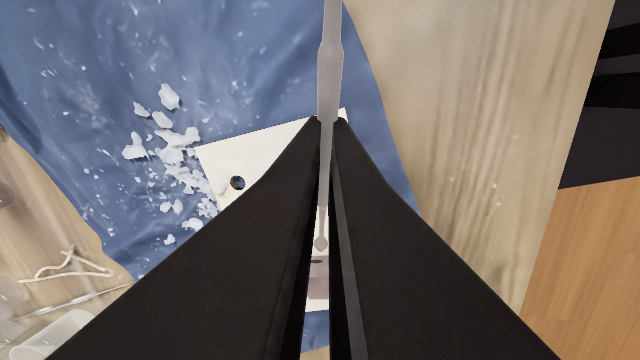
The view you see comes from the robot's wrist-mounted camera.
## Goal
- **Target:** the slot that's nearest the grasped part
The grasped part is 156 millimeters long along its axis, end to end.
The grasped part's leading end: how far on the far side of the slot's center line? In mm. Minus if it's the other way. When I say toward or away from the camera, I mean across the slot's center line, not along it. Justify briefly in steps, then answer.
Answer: Leading end at [320, 252], slot at [315, 261]
Gap along the axis ≈ 3.2 mm
Pushed straight in, it lands at [321, 255]
Its miss has a component of 4.5 px away from the camera
Scale that way ≈ 1.58 px/mm
Offset = 4.5 / 1.58 = 2.8 mm
Answer: +2.8
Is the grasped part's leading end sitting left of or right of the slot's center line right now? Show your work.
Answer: Leading end at [320, 252], slot at [315, 261]
Gap along the axis ≈ 3.2 mm
Pushed straight in, it lands at [321, 255]
Its miss has a component of 7.0 px right
Scale that way ≈ 1.77 px/mm
Offset = 7.0 / 1.77 = 4.0 mm
Answer: right
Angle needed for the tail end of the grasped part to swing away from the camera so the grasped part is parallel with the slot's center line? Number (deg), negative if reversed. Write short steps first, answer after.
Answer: If it were straight, the grasped part would be seen about 33° from end-on
It's seen about 22° from end-on
Its tail end leans 33 - 22 = 11° towards the camera, so its leading end points away from the camera
Answer: +11
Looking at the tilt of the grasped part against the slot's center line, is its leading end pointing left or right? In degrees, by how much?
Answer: 7° left
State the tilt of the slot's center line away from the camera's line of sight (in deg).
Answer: 31
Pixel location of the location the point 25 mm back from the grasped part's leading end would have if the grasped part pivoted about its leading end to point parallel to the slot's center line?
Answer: [313, 224]
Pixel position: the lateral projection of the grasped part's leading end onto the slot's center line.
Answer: [314, 258]
